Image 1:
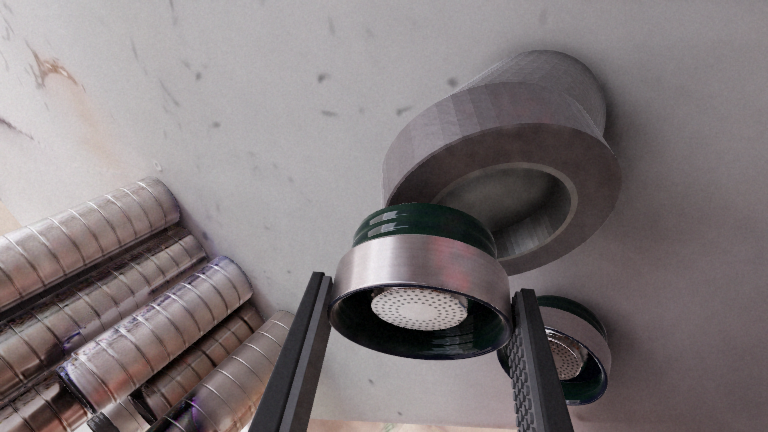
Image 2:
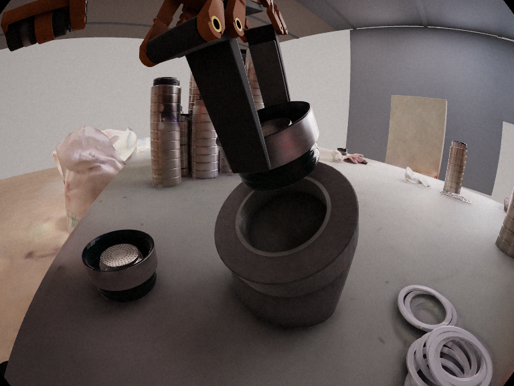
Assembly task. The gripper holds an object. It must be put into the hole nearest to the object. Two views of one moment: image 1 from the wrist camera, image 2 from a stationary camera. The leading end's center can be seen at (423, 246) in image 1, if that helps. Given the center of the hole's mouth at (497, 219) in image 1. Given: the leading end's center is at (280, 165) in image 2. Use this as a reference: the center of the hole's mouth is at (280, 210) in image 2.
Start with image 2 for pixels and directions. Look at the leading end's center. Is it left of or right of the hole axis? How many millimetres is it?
Right, 12.4 mm
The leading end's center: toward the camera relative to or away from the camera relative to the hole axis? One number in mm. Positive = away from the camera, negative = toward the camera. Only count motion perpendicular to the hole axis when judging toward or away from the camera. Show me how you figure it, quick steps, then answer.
Image 2: leading end at (280, 165), hole at (280, 210)
Image 1: leading end at (423, 246), hole at (497, 219)
Let g be the gap along the axis, d the offset away from image 2's camera, and s the offset to the right in image 2
s ≈ 12.4 mm
In image 2 it looks 29.6 mm out along the axis: 0.66 g + 0.75 d - 0.05 s = 29.6
In image 1 it looks -32.9 mm across the axis (right is positive): -0.99 d - 0.11 s = -32.9
Solving: g = 9.6 mm, d = 31.9 mm
So: 31.9
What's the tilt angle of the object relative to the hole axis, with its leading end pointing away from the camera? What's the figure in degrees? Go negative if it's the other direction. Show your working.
If it were straight, the object would be seen about 52° from end-on
It's seen about 62° from end-on
Its back end leans 62 - 52 = 10° away from the camera, so its leading end points toward the camera
So: -10
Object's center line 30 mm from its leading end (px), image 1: (418, 311)
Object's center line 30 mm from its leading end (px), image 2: (265, 129)
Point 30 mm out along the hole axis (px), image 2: (265, 179)
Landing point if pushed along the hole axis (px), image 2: (283, 174)
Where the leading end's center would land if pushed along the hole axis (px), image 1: (420, 229)
